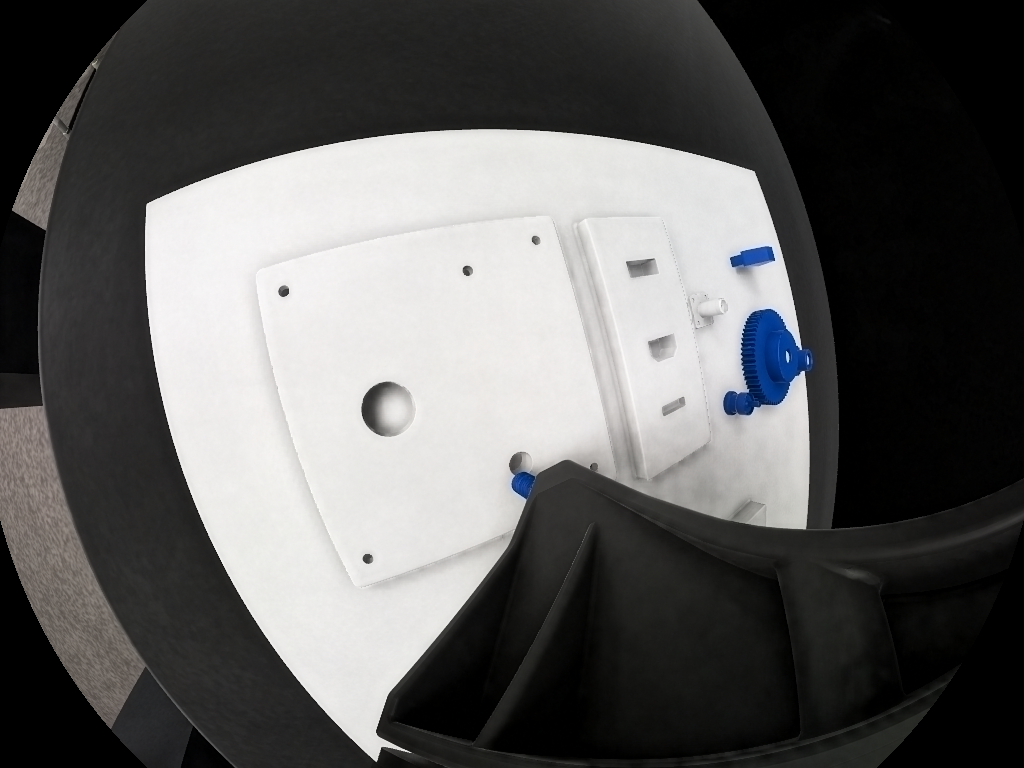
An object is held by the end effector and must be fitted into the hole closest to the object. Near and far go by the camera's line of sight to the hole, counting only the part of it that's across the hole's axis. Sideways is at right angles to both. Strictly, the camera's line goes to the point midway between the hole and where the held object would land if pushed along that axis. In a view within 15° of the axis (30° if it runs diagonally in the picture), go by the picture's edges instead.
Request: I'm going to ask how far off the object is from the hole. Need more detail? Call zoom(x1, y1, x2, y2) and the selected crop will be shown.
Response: zoom(480, 450, 580, 550)
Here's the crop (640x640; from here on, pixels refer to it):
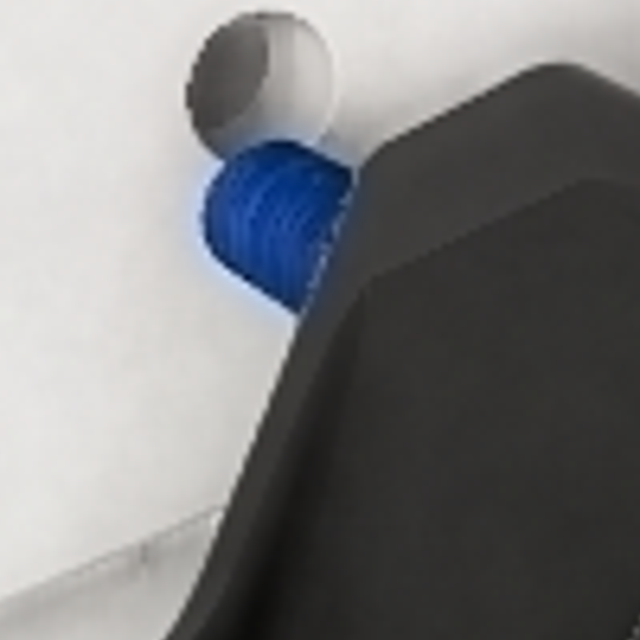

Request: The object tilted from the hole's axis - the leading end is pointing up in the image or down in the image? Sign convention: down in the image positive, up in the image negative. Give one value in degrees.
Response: -0.7

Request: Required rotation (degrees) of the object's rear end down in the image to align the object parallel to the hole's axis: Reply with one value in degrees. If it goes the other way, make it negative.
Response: -0.7

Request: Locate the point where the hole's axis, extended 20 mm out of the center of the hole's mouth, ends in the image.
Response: (436, 171)

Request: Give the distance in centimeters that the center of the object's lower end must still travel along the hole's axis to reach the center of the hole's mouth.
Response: 0.25 cm

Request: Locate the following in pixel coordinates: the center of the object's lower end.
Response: (267, 207)

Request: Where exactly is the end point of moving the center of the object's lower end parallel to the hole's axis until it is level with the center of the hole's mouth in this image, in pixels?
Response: (249, 196)

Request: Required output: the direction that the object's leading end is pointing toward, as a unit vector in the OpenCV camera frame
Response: [-0.39, -0.01, 0.92]

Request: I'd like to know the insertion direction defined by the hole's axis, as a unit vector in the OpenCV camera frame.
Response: [-0.39, 0.00, 0.92]

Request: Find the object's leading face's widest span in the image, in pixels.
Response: 147 px

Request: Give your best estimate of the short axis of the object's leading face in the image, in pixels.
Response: 127 px

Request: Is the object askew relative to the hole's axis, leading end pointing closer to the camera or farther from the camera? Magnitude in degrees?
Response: Closer, 0.8°

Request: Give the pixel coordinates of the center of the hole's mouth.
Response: (264, 90)

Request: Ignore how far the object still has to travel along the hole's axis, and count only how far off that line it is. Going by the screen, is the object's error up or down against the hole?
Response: The error is down on the screen.

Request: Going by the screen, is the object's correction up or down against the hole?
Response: The correction is up on the screen.
